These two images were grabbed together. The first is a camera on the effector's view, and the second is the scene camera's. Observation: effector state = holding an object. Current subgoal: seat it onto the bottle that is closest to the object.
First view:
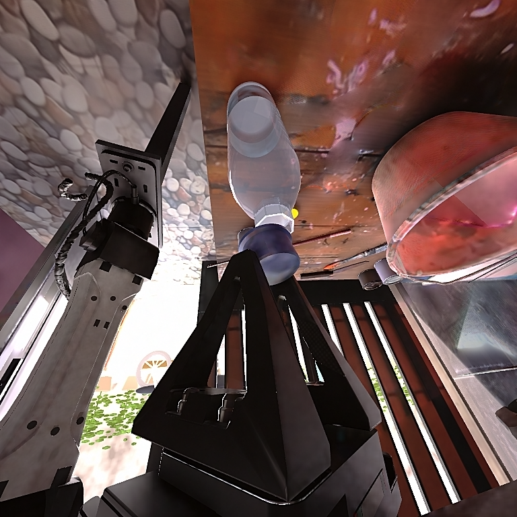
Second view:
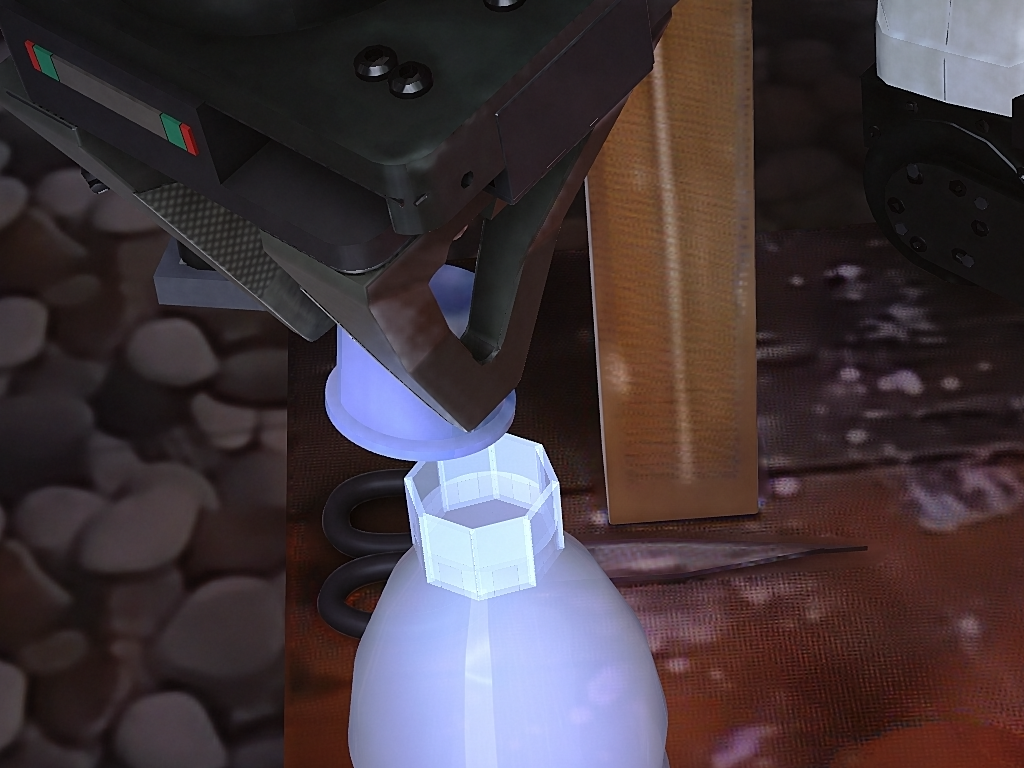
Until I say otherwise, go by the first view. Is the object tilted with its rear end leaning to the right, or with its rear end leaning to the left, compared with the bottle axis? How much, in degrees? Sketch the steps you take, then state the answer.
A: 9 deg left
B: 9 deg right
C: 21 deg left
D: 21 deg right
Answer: Leading end at (265, 245)
20 mm back along its center line: (274, 270)
If it were straight, that would be at (269, 272)
The difference has a component of 6.0 px to the right
At about 1.84 px/mm, that's 6.0 / 1.84 = 3.3 mm
Its rear end leans asin(3.3 / 20) = 9° that way, so its leading end points to the left
=> B
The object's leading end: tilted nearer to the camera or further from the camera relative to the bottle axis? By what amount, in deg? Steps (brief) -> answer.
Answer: Leading end at (265, 245)
20 mm back along its center line: (274, 270)
If it were straight, that would be at (269, 272)
The difference has a component of 0.6 px nearer to the camera
At about 0.98 px/mm, that's 0.6 / 0.98 = 0.6 mm
Its rear end leans asin(0.6 / 20) = 2° that way, so its leading end points further from the camera
=> Further, 2 deg
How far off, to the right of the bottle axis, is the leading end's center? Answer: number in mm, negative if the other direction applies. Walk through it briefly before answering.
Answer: Leading end at (265, 245), bottle at (274, 228)
Gap along the axis ≈ 16.9 mm
Pushed straight on, it lands at (262, 225)
Its miss has a component of 12.1 px to the left
Scale that way ≈ 1.51 px/mm
Offset = 12.1 / 1.51 = 8.0 mm
=> -8.0
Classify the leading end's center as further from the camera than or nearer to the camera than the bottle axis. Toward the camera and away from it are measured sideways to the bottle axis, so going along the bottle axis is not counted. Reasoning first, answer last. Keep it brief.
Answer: The first view: leading end at (265, 245), bottle at (274, 228)
The second view: leading end at (420, 402), bottle at (481, 480)
Let g be the gap along the axis, d the offset away from the first view's camera, and s the offset to the right in the first view
s ≈ -8.0 mm
In the first view it looks 8.3 mm out along the axis: 0.72 g + 0.7 d + 0.03 s = 8.3
In the second view it looks 14.5 mm out along the axis: 0.73 g - 0.66 d + 0.17 s = 14.5
Solving: g = 17.0 mm, d = -5.3 mm
=> Nearer
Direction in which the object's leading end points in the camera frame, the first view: [-0.25, -0.74, 0.62]
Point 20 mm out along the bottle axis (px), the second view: (472, 395)
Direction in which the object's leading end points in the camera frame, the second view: [-0.07, 0.81, 0.59]
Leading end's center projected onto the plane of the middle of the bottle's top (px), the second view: (429, 474)
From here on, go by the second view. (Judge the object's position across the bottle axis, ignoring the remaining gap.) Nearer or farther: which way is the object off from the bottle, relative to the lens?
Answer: Farther
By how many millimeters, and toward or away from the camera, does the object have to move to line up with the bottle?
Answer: 3.2 mm toward the camera.
